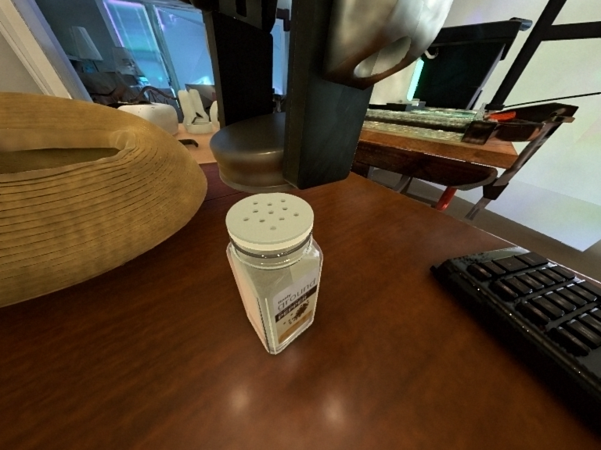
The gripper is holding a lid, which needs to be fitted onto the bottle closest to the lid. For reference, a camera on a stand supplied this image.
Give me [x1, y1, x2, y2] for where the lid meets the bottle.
[190, 120, 370, 300]
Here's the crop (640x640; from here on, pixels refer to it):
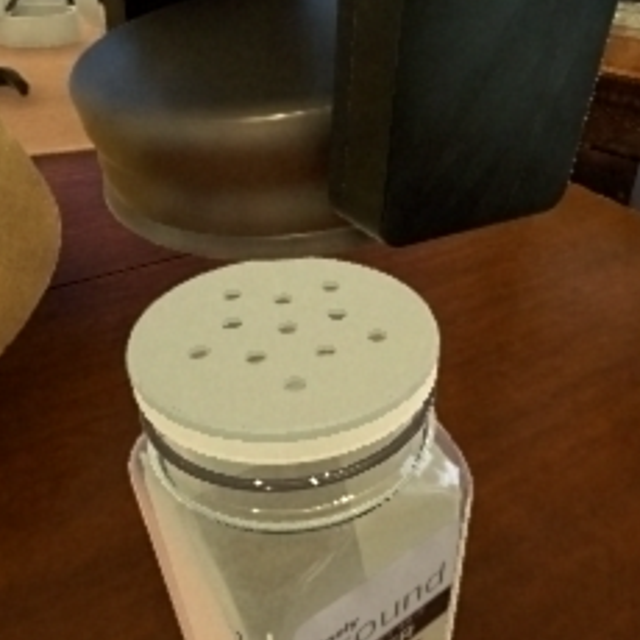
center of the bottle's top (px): (287,327)
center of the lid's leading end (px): (313,145)
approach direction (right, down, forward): [-0.03, 0.79, 0.62]
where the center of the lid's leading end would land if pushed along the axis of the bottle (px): (321,318)

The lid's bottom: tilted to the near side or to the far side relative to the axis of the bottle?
far side

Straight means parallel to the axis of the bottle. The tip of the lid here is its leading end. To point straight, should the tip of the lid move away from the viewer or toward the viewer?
toward

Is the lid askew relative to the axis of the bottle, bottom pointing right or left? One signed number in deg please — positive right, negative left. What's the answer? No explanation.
8

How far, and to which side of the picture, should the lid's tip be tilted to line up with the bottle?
8° to the left
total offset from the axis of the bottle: 4.9 mm
